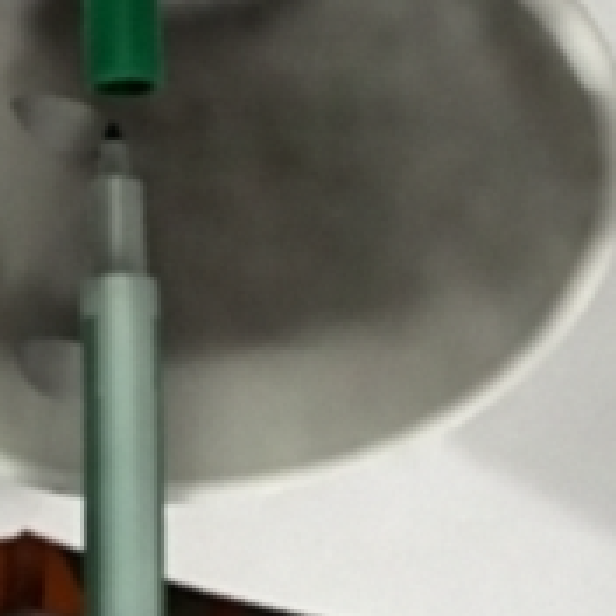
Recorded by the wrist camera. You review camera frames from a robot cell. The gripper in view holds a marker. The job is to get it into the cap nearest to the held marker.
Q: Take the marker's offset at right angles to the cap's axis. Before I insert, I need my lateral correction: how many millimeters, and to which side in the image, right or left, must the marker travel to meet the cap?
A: 1.9 mm, right

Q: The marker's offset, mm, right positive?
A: -1.9 mm

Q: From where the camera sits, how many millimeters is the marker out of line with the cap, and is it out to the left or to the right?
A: 1.9 mm, to the left

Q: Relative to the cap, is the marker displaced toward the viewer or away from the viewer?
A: Toward the viewer
